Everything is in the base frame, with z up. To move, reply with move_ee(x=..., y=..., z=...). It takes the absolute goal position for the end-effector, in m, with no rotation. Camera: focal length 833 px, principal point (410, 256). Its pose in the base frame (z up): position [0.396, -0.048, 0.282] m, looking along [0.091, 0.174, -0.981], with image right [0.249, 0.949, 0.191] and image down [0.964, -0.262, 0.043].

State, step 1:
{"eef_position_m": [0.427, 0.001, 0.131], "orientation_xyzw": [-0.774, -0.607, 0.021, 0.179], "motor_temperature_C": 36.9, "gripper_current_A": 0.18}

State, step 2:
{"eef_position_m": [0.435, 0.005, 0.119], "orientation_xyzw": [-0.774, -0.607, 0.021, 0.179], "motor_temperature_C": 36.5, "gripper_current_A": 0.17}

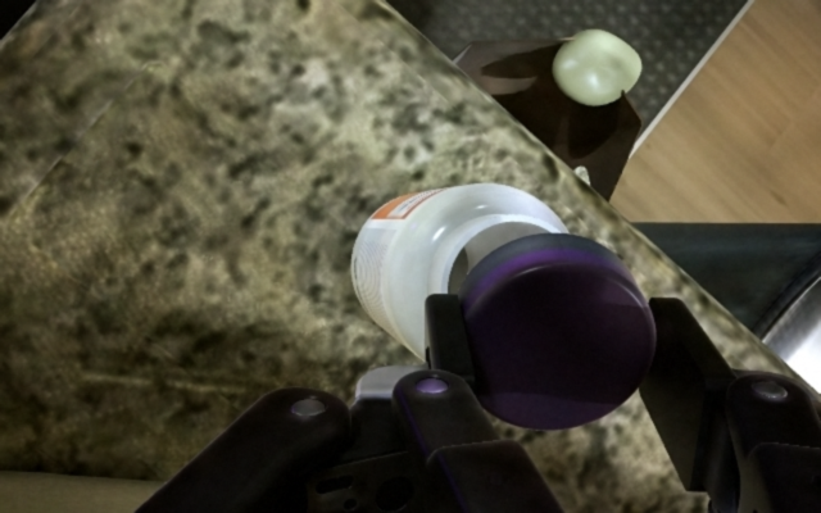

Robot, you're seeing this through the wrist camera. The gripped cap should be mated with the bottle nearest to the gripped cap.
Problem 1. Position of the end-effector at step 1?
[0.427, 0.001, 0.131]
